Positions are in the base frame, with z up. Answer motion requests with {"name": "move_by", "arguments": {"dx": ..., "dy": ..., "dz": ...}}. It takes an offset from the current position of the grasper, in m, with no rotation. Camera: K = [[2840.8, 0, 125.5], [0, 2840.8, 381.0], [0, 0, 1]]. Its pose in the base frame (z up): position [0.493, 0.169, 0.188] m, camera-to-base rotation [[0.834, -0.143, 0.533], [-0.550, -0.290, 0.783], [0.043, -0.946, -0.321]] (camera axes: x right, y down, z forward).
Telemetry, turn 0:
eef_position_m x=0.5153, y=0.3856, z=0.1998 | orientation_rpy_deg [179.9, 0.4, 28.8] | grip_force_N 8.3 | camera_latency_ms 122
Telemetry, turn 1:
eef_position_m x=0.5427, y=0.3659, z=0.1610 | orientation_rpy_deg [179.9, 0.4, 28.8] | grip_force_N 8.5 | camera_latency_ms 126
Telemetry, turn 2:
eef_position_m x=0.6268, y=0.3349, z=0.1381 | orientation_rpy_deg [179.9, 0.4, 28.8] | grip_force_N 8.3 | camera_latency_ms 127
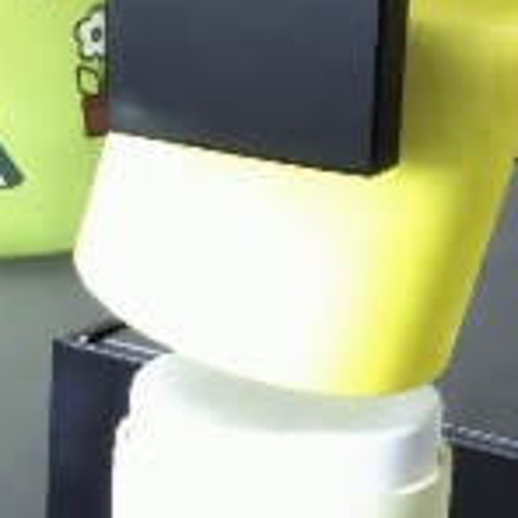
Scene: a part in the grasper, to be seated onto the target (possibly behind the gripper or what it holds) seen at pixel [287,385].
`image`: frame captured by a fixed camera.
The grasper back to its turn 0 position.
{"name": "move_by", "arguments": {"dx": -0.1115, "dy": 0.0507, "dz": 0.0617}}

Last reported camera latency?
127 ms

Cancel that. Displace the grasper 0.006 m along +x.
{"name": "move_by", "arguments": {"dx": 0.0060, "dy": 0.0000, "dz": 0.0000}}

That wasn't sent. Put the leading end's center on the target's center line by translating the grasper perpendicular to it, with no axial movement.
{"name": "move_by", "arguments": {"dx": 0.0011, "dy": -0.0025, "dz": 0.0000}}
